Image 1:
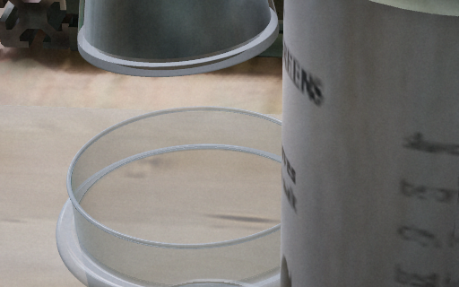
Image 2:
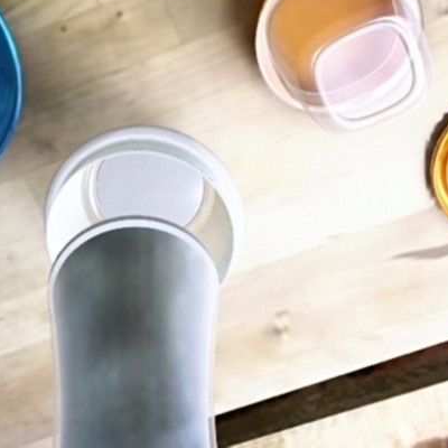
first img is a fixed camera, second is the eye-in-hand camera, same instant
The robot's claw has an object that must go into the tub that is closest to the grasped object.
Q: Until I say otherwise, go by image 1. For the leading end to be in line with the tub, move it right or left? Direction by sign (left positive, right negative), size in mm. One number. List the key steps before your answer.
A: Leading end at (178, 37), tub at (196, 170)
Gap along the axis ≈ 50.5 mm
Pushed straight in, it lands at (185, 176)
Its miss has a component of 11.5 px left
Scale that way ≈ 3.05 px/mm
Offset = 11.5 / 3.05 = 3.8 mm
=> -3.8
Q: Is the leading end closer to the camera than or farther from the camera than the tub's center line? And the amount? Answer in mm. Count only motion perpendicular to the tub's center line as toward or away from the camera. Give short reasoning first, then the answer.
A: Image 1: leading end at (178, 37), tub at (196, 170)
Image 2: leading end at (134, 290), tub at (140, 242)
Let g be the gap along the axis, d the offset away from image 1's camera, and s the offset to the right in image 1
s ≈ -3.8 mm
In image 1 it looks 41.2 mm out along the axis: 0.85 g + 0.53 d = 41.2
In image 2 it looks 0.8 mm across the axis (right is positive): 0.66 d - 0.75 s = 0.8
Solving: g = 50.4 mm, d = -3.1 mm
=> 3.1 mm closer
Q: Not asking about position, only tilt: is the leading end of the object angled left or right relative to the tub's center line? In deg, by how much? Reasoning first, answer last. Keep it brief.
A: Leading end at (178, 37)
10 mm back along its center line: (175, 7)
If it were straight, that would be at (177, 8)
The difference has a component of 1.6 px left
At about 3.28 px/mm, that's 1.6 / 3.28 = 0.5 mm
Its back end leans asin(0.5 / 10) = 3° that way, so its leading end points right
=> 3° right
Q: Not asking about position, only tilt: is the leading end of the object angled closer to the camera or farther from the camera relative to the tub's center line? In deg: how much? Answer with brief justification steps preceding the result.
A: Leading end at (178, 37)
10 mm back along its center line: (175, 7)
If it were straight, that would be at (177, 8)
The difference has a component of 1.2 px farther from the camera
At about 1.41 px/mm, that's 1.2 / 1.41 = 0.9 mm
Its back end leans asin(0.9 / 10) = 5° that way, so its leading end points closer to the camera
=> 5° closer
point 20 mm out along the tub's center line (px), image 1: (194, 117)
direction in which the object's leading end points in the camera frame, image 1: [0.08, 0.90, 0.44]
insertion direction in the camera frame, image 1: [0.03, 0.86, 0.51]
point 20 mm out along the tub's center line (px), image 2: (137, 263)
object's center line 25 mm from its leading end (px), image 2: (134, 332)
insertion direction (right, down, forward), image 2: [-0.01, -0.34, 0.94]
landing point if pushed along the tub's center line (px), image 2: (144, 232)
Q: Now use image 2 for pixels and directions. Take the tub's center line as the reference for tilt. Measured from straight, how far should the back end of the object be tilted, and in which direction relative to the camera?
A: 2°, toward the camera
